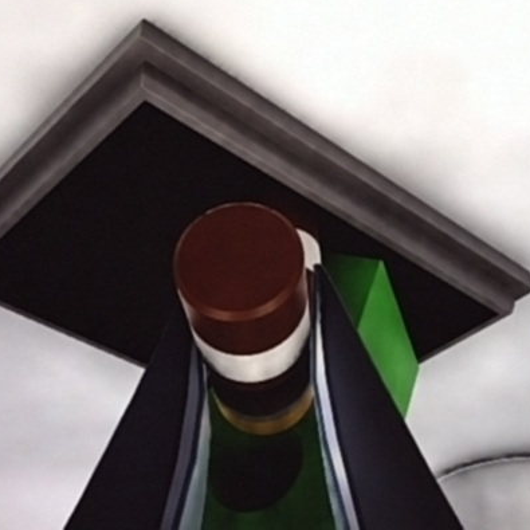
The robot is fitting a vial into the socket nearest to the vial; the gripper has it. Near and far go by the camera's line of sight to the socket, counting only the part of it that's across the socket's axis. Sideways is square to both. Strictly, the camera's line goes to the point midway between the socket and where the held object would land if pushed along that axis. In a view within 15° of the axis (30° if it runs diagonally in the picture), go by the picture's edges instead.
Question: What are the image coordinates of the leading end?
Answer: (264, 384)

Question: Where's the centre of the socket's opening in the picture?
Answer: (252, 457)

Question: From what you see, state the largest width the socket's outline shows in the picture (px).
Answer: 109

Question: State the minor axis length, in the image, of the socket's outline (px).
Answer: 92

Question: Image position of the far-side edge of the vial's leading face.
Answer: (239, 343)

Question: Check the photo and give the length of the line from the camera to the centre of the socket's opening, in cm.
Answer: 16.5 cm

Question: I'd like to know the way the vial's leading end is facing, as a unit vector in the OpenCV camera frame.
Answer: [0.06, 0.62, 0.78]

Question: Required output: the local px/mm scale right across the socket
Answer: 5.8

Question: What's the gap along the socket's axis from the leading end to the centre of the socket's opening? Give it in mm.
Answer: 23.1 mm

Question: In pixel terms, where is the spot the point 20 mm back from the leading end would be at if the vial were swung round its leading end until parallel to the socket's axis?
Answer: (223, 314)

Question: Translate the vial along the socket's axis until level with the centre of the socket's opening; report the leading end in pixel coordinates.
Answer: (303, 450)

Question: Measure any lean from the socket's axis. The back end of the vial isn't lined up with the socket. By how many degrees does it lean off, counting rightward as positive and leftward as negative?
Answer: +6°

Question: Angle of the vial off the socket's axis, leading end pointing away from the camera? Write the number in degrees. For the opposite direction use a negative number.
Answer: +15

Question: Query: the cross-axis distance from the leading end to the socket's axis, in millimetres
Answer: 9.4
